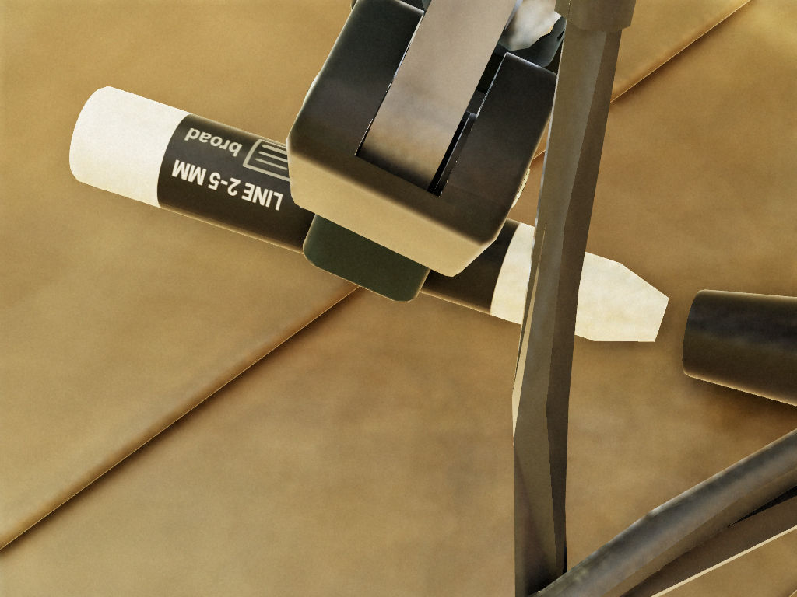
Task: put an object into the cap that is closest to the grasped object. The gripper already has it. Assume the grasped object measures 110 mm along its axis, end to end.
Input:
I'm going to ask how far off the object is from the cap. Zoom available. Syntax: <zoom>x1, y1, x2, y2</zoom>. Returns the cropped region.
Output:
<zoom>440, 150, 730, 440</zoom>
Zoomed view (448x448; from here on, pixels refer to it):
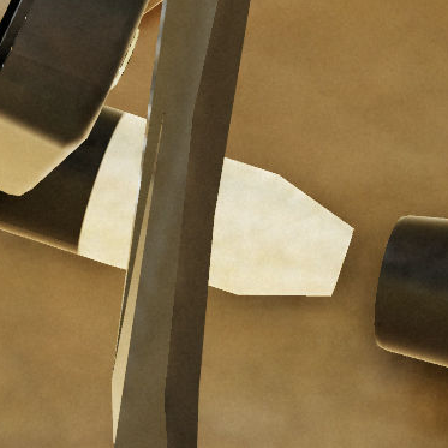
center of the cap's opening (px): (393, 282)
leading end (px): (342, 262)
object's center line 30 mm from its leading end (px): (91, 180)
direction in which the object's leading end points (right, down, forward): [0.94, 0.31, -0.17]
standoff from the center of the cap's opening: 5.8 mm
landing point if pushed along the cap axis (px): (392, 271)
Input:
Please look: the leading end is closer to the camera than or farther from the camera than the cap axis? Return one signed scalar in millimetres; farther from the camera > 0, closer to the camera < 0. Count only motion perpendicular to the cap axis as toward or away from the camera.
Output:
-1.7
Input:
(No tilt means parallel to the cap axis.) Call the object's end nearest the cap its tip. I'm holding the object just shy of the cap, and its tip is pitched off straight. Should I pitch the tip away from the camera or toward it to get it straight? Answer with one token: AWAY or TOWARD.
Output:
TOWARD
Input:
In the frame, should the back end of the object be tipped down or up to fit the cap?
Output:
down
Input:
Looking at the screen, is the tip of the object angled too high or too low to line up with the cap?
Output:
Too low
